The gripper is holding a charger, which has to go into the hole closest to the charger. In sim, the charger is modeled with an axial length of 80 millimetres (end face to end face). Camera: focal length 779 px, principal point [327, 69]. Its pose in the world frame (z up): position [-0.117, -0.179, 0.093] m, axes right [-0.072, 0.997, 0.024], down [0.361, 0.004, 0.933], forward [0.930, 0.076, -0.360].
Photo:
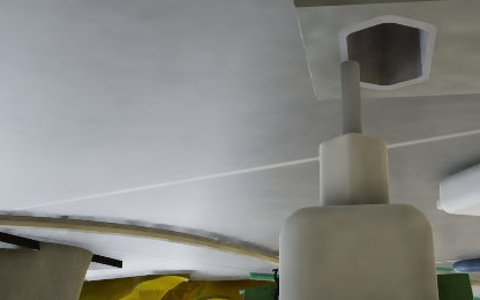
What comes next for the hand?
Tilt the charger's tail end 6° further from the camera, pivoting on its leading end. Move the charger 0.8 cm to the right and 1.0 cm nearer to the camera. Then push it straight in.

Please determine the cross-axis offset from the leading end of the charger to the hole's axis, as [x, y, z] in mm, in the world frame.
[-10.9, 6.3, 0.0]

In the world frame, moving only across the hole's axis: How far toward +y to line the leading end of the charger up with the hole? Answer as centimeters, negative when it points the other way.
0.6

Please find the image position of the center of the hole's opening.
[386, 57]

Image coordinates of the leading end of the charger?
[350, 83]

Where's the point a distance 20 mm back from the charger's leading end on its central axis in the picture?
[354, 172]

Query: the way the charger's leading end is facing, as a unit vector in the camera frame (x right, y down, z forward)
[-0.02, -0.89, 0.45]

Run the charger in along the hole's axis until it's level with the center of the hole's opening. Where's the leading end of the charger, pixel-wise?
[350, 76]

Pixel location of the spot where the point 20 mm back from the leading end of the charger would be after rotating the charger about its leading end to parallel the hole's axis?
[354, 175]
